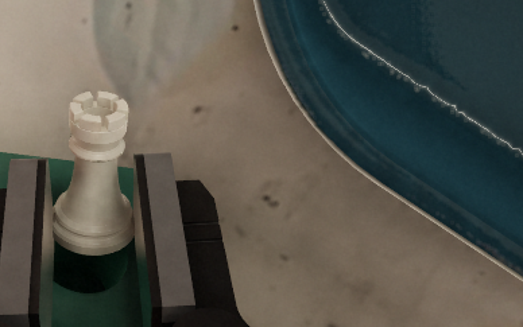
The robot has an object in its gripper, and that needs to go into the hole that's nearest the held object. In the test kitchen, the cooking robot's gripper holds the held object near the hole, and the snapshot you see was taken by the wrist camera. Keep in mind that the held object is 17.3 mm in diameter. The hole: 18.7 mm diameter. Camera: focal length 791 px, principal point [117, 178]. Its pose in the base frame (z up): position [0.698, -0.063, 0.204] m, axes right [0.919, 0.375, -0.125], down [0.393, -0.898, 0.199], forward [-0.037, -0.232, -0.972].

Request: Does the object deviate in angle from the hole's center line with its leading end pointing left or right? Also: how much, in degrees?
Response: Right, 13°
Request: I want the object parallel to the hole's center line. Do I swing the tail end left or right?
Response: Right
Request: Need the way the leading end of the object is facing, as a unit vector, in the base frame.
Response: [0.23, -0.88, -0.42]
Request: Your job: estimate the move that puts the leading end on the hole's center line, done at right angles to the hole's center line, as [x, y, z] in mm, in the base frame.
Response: [0.1, -1.5, 2.2]
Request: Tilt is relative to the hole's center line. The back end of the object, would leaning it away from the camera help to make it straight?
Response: No
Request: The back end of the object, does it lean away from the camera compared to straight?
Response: Yes
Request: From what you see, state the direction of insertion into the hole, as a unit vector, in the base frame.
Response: [0.00, -0.83, -0.56]
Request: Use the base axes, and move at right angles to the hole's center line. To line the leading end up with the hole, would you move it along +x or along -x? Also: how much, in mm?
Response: +x, 0.1 mm
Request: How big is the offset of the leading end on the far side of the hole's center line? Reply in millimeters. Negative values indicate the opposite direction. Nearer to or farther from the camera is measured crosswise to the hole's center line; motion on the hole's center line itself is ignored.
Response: 2.6
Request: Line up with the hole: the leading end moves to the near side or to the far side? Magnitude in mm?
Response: Near side, 2.6 mm
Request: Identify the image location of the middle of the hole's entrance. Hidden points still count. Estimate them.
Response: [82, 253]
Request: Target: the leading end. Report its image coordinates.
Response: [92, 228]
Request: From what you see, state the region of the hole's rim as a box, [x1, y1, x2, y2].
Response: [37, 216, 127, 293]
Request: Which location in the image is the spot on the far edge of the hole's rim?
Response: [95, 219]
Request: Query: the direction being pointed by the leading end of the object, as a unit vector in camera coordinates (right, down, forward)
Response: [-0.06, 0.79, 0.60]
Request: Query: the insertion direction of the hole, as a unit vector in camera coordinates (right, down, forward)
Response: [-0.24, 0.63, 0.74]
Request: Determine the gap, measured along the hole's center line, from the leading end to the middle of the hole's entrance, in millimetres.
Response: 5.4 mm
